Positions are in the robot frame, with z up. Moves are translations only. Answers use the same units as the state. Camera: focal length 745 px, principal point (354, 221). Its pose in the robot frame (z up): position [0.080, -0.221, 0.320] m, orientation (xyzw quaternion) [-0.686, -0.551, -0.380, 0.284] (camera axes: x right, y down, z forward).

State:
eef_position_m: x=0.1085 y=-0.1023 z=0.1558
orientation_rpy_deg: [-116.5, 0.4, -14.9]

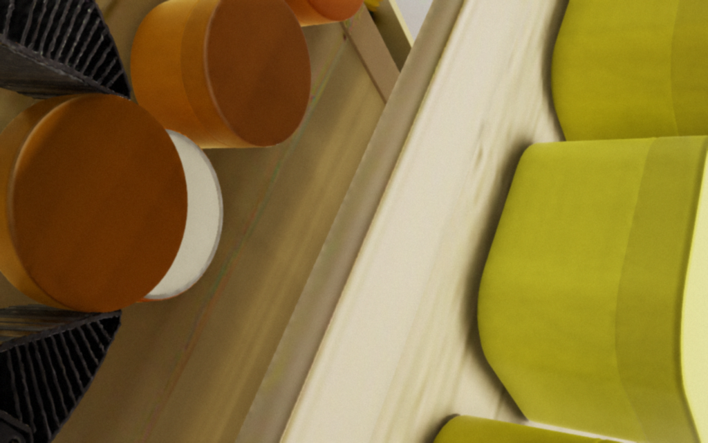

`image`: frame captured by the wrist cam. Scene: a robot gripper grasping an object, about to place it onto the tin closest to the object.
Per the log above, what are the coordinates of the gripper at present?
x=0.1085 y=-0.1023 z=0.1558

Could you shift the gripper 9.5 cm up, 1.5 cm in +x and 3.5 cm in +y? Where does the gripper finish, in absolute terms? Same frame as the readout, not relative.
x=0.1235 y=-0.0673 z=0.2508

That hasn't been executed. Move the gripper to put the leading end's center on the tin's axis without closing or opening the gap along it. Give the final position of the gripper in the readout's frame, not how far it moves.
x=0.1189 y=-0.0703 z=0.1558
